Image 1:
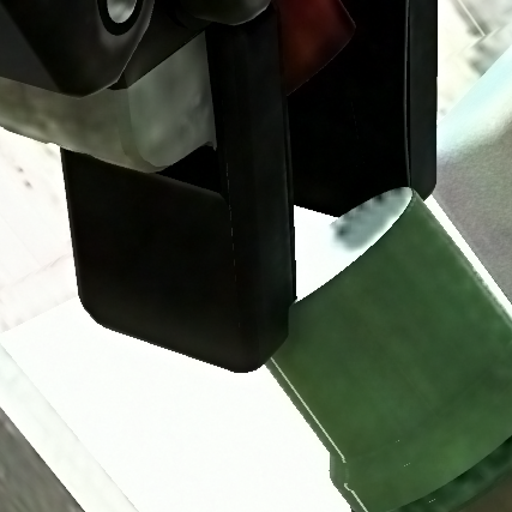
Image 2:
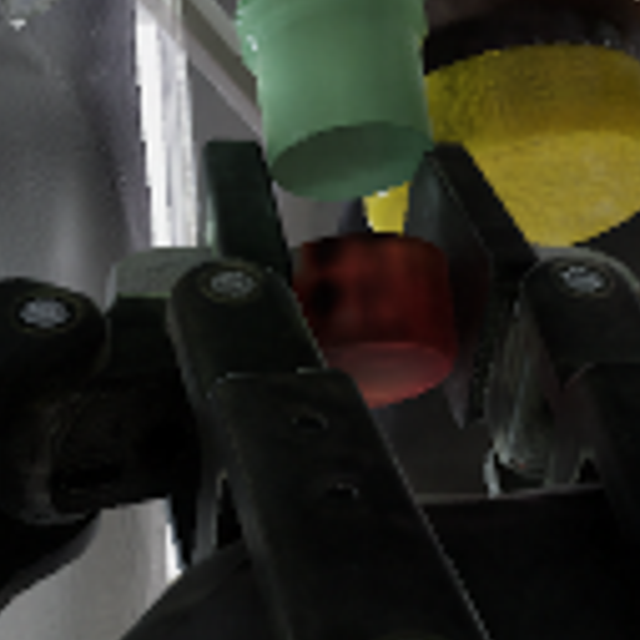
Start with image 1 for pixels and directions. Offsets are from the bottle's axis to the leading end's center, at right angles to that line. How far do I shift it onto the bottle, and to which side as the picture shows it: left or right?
4 mm to the left
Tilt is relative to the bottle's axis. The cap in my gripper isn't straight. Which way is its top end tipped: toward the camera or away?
Toward the camera.
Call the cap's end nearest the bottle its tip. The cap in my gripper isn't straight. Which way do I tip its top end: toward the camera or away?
Away from the camera.
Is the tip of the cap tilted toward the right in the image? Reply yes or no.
no
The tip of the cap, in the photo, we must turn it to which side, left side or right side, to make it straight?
right
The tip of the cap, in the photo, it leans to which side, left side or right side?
left
